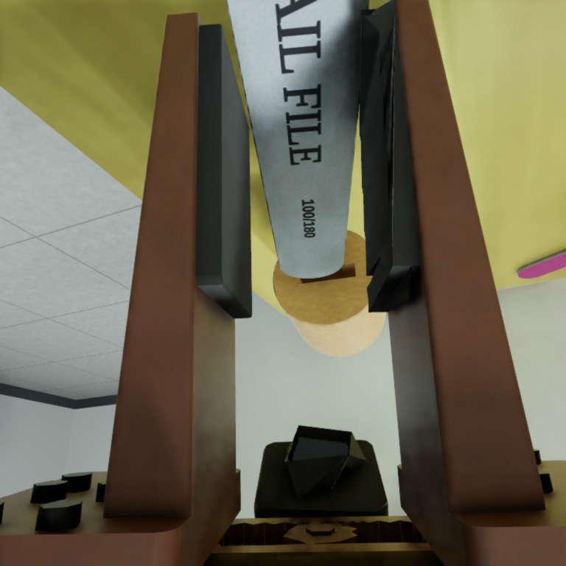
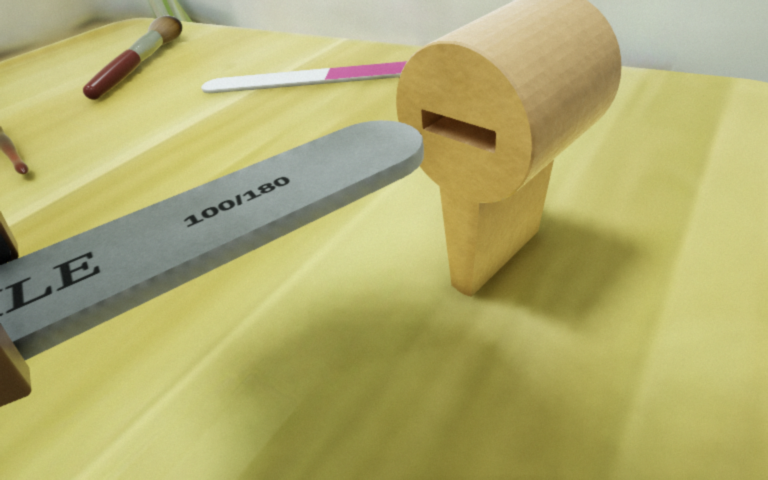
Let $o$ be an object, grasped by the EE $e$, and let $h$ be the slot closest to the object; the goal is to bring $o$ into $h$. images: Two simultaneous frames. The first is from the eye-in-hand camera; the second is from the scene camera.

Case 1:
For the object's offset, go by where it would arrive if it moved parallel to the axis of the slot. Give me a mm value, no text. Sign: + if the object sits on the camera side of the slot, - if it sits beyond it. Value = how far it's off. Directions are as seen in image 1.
6.8

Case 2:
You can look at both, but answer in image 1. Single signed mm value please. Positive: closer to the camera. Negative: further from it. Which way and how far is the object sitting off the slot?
6.8

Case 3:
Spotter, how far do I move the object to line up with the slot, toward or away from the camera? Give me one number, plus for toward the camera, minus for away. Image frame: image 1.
-6.8 mm

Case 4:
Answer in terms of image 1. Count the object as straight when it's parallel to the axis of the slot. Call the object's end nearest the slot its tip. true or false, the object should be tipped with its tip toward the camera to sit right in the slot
true

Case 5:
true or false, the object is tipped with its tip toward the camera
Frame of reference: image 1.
false

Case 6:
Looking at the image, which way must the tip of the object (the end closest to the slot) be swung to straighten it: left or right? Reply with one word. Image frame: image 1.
right

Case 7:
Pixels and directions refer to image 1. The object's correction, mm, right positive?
4.3 mm

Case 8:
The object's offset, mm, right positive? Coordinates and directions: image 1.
-4.3 mm
